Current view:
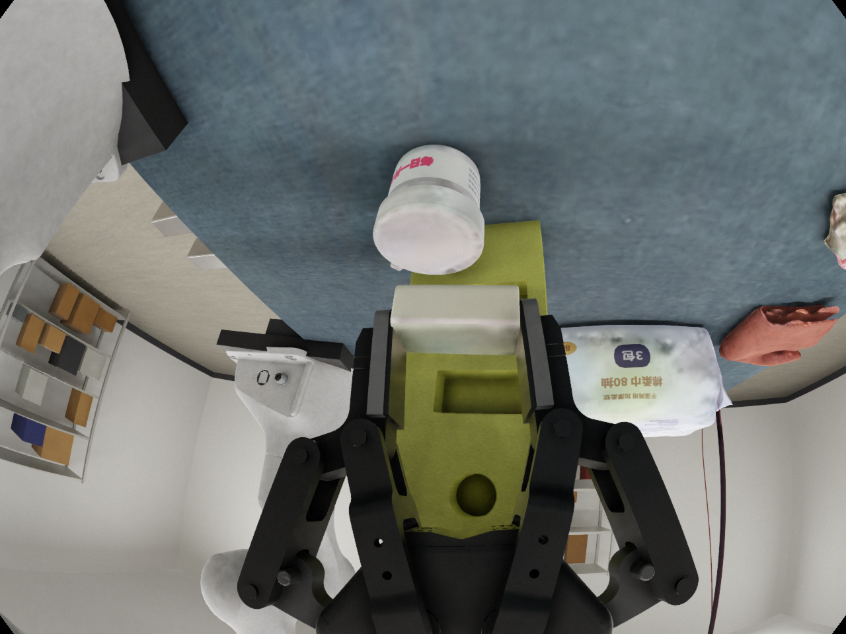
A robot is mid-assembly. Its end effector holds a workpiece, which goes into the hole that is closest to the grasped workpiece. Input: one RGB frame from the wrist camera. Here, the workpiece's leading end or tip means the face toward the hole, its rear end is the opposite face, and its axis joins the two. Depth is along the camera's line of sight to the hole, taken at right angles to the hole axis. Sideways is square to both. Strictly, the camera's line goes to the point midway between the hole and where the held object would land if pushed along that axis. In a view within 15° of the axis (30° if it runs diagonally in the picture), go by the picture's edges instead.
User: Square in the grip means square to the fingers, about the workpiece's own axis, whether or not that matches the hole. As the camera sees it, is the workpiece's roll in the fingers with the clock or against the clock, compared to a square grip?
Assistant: with the clock
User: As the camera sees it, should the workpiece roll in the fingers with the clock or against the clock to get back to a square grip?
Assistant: against the clock
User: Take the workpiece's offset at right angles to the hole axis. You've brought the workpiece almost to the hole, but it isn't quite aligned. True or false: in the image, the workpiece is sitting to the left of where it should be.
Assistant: False
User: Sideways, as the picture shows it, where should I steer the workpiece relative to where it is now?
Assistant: Further left
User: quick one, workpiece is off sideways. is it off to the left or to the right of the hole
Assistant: to the right
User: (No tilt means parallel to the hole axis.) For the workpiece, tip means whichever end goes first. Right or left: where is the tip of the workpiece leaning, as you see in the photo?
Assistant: left
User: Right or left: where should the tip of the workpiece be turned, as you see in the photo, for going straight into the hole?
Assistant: right
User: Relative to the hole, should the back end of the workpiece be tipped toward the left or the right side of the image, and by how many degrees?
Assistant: Toward the left side, 8 degrees
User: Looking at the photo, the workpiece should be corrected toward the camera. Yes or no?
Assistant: Yes
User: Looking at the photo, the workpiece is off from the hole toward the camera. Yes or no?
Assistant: No
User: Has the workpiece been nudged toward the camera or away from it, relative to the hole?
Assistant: Away from it
